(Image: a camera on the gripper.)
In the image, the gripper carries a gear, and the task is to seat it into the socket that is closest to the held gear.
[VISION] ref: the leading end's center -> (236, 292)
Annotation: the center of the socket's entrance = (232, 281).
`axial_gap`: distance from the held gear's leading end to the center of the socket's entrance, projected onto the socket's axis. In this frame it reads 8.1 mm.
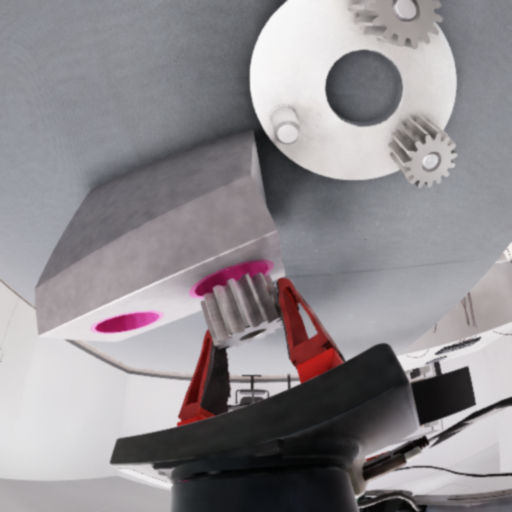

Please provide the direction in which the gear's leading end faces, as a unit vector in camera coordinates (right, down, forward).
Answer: [-0.36, -0.81, 0.46]

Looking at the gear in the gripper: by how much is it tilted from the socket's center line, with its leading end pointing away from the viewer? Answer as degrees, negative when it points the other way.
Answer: +8

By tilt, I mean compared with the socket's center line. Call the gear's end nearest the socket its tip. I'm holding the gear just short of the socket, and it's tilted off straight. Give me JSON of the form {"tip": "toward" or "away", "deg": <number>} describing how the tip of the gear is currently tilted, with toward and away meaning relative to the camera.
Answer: {"tip": "away", "deg": 8}

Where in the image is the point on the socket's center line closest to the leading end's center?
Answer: (236, 294)

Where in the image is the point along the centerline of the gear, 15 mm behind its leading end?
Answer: (246, 316)

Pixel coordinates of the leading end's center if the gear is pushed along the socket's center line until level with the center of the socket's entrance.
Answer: (231, 279)
